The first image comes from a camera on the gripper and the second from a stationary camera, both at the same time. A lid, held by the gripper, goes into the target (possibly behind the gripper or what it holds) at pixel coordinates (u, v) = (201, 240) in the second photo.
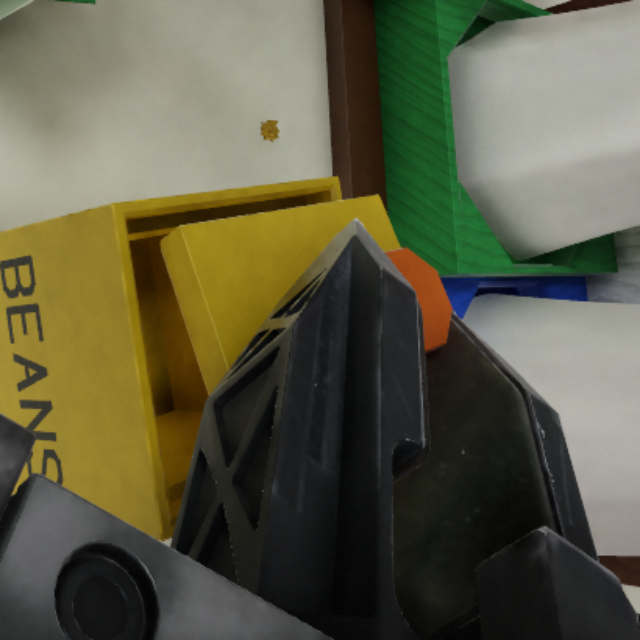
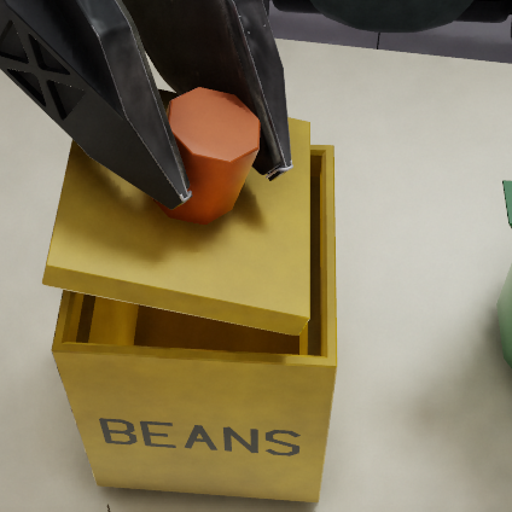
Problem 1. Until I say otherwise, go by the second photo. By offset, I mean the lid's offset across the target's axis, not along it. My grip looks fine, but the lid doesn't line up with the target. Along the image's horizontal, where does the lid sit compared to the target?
To the left of it.
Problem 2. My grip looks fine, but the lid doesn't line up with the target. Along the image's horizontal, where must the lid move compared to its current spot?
To the right of it.
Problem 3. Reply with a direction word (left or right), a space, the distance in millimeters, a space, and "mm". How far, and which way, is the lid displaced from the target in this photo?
left 4 mm
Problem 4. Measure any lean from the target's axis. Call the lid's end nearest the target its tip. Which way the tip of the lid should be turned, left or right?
It should be turned to the right.
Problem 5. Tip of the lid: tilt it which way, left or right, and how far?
16° to the right
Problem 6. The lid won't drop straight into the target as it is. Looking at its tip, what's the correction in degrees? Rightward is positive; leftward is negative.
+16°
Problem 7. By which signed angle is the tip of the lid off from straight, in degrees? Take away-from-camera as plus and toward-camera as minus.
+2°
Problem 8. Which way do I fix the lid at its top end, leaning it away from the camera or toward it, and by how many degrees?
Away from the camera, 2°
